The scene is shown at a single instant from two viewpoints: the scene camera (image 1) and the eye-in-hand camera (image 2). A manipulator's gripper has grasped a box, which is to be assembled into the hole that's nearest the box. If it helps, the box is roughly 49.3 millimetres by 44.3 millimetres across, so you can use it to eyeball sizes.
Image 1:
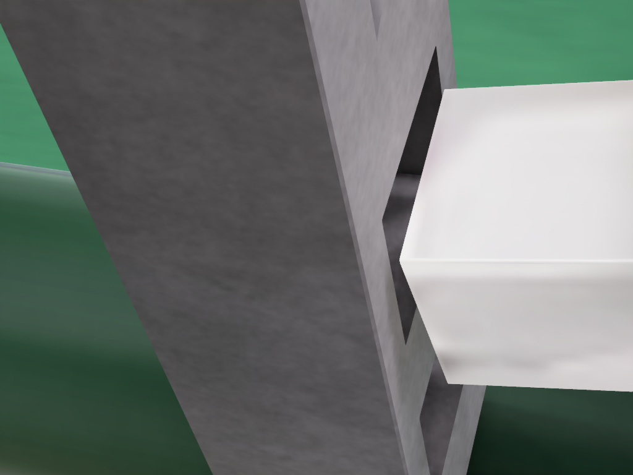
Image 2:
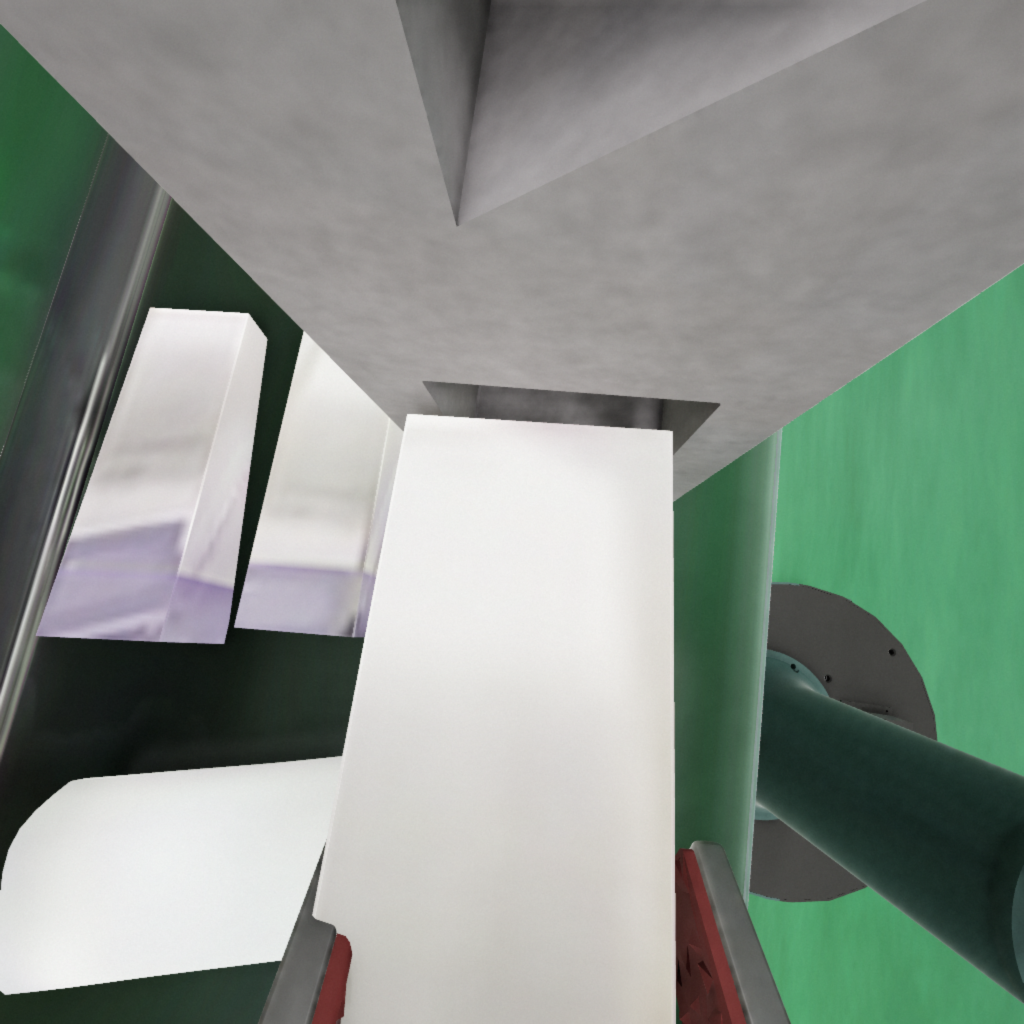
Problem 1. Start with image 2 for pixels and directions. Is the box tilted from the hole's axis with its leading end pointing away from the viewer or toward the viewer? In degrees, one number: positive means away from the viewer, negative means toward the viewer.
9

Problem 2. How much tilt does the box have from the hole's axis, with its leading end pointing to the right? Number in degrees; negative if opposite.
-1

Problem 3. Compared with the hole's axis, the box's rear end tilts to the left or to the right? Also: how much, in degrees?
1 degree right

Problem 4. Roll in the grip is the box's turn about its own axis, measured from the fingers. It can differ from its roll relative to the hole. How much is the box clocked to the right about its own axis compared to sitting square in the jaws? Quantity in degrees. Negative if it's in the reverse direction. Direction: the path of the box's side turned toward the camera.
-7

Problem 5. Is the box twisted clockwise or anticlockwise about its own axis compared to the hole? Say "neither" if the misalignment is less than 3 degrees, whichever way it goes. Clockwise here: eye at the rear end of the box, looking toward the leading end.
neither

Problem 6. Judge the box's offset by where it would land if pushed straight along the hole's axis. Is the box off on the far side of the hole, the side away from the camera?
Yes
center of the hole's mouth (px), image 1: (420, 197)
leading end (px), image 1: (446, 237)
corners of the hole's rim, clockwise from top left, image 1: (436, 44), (451, 178), (405, 346), (381, 220)
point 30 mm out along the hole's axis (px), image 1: (555, 211)
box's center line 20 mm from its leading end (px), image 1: (535, 236)
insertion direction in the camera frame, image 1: [-0.95, -0.12, 0.29]
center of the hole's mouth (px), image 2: (563, 435)
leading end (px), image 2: (536, 469)
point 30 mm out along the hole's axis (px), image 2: (548, 573)
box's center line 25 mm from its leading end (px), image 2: (526, 577)
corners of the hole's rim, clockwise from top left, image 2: (421, 380), (722, 403), (658, 471), (469, 454)
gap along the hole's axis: 6.5 mm
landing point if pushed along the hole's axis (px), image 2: (539, 442)
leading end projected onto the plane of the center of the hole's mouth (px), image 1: (418, 233)
